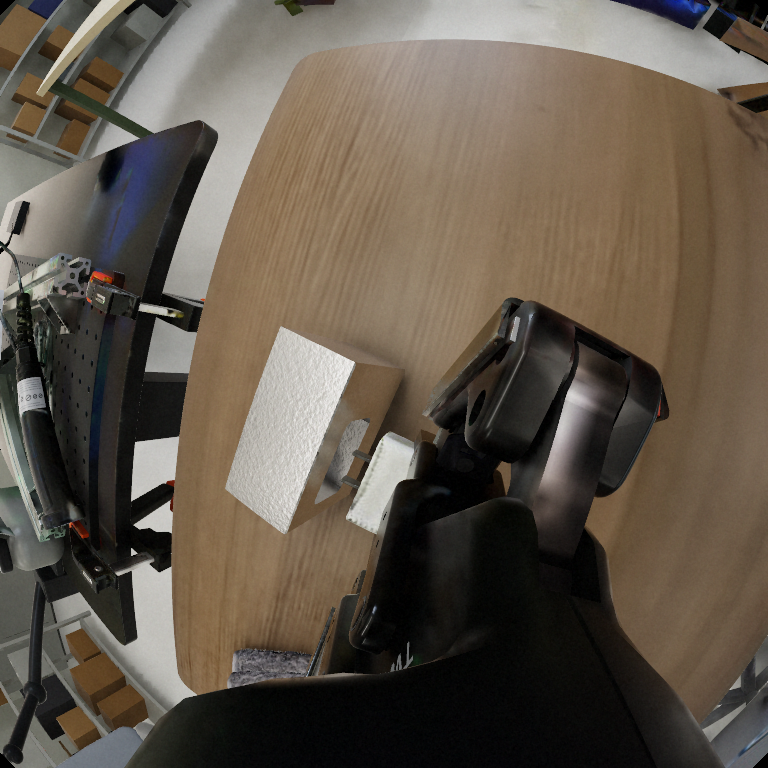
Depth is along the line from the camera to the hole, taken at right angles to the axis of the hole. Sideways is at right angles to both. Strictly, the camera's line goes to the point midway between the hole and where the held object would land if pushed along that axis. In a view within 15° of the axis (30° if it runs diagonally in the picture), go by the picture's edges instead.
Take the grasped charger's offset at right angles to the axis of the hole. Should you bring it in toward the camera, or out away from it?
Out away from it
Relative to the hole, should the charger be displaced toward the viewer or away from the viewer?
Away from the viewer
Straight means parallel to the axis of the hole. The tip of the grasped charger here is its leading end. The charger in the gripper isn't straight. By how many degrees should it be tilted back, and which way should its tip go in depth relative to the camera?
8°, tip away from the camera
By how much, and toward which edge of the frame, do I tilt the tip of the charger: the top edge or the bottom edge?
4° toward the top edge
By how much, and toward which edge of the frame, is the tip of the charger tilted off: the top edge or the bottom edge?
4° toward the bottom edge
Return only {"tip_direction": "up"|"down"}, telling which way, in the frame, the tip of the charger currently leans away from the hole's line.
{"tip_direction": "down"}
